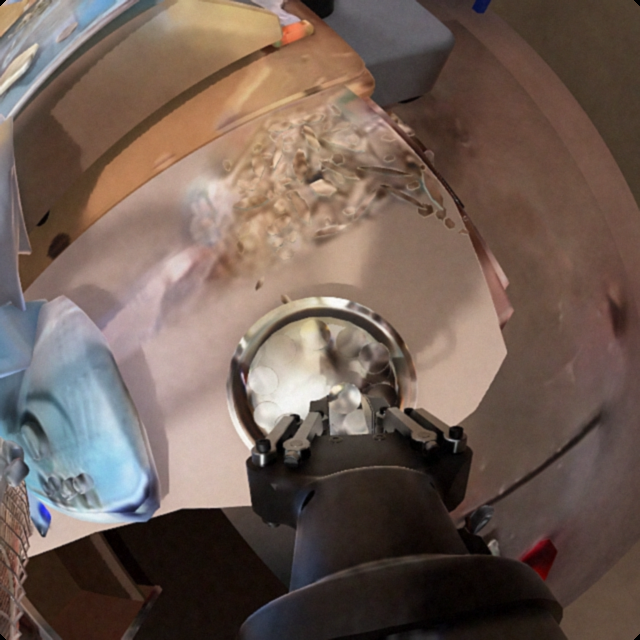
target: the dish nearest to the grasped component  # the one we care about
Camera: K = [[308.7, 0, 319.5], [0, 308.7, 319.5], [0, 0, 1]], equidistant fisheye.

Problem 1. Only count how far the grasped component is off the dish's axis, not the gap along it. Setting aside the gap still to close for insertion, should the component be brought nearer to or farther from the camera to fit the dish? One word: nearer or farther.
nearer
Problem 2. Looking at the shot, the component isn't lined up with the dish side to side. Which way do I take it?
Left
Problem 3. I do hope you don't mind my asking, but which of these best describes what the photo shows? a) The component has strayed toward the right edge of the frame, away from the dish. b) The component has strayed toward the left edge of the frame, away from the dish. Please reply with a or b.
a
